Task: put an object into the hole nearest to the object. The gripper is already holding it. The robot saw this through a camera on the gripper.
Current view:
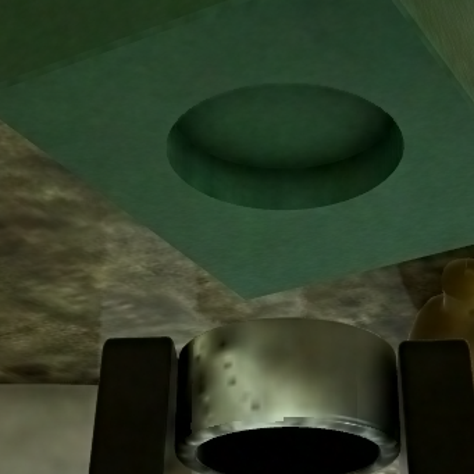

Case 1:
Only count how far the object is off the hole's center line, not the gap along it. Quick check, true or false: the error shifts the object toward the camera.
True
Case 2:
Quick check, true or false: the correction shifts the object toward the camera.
False
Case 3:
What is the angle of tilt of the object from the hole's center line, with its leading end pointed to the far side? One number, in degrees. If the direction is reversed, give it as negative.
-1
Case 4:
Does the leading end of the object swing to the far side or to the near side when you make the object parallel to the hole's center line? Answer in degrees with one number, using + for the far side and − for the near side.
1
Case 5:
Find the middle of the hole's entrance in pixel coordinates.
(285, 151)
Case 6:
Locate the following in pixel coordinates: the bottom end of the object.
(287, 358)
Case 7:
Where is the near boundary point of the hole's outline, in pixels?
(284, 82)
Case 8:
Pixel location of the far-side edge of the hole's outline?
(285, 210)
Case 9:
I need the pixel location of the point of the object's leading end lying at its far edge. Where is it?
(287, 395)
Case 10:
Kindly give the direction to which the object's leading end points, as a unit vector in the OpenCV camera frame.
[-0.01, -0.87, 0.50]
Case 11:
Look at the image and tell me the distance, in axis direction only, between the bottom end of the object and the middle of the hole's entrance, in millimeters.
29.7 mm
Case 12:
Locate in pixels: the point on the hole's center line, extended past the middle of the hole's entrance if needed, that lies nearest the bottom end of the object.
(287, 374)
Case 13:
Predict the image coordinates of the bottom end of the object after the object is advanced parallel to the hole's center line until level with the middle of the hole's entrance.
(285, 132)
